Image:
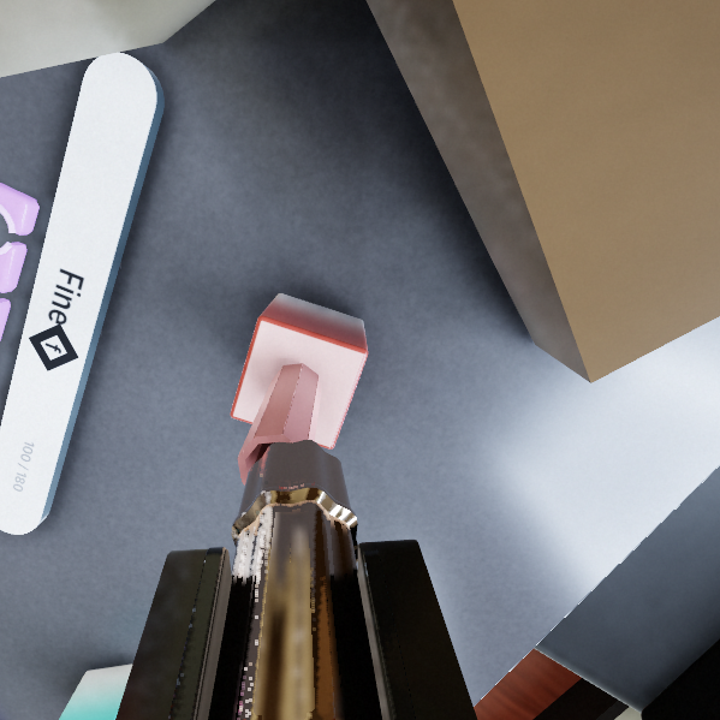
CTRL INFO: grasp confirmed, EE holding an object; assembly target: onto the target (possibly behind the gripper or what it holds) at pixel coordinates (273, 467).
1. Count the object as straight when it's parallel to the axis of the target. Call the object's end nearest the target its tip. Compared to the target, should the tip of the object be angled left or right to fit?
Right.

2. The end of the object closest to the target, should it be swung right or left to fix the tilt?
It should be swung right.

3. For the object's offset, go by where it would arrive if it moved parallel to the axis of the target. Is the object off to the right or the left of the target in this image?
The right

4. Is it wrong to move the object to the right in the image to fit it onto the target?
Yes
